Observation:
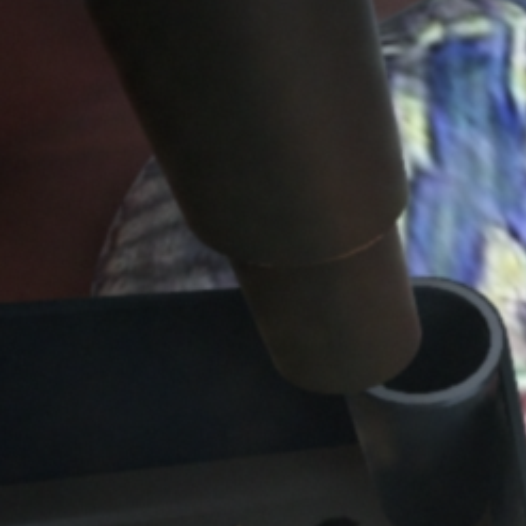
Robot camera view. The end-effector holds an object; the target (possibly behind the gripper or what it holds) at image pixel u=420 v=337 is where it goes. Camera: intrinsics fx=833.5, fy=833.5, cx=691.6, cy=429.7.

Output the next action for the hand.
Tilt the object's rear end 4 deg right and 5 deg towards the camera, pivoting on its lower end. Move the object 6.8 mm right and 4.3 mm away from the camera. Then guide it straight in.
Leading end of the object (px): [348, 343]
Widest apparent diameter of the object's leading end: 151 px
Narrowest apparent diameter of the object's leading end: 102 px
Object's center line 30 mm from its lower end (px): [249, 40]
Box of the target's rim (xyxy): [350, 288, 487, 391]
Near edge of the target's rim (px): [430, 390]
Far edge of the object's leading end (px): [342, 294]
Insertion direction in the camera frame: [-0.19, 0.54, 0.82]
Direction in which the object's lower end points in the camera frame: [-0.10, 0.60, 0.79]
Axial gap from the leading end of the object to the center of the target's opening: 5.7 mm
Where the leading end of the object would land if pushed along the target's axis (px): [357, 378]
